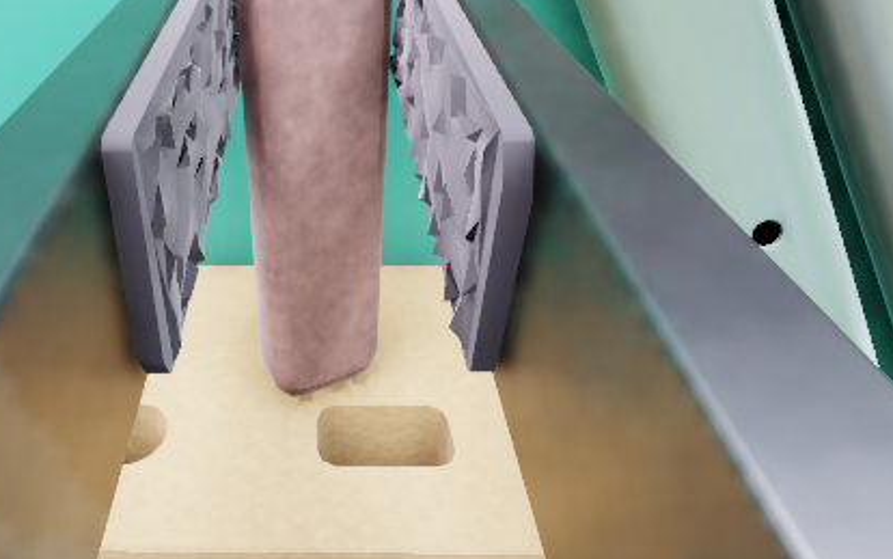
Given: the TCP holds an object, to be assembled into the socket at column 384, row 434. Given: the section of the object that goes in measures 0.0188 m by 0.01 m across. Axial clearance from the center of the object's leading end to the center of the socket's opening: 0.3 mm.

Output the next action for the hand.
Roll the object 26 deg clockwise, as seen from its rear end. Shift the object 10.0 mm to the right and 11.5 mm nearer to the camera. Then guide it straight in.
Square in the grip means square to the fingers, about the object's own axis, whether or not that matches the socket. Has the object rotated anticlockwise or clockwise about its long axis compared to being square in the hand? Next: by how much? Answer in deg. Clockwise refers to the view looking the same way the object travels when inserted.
25 deg anticlockwise
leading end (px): (319, 371)
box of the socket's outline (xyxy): [316, 405, 454, 466]
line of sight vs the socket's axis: 45 deg
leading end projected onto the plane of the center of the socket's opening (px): (319, 373)
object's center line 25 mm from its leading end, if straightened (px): (318, 234)
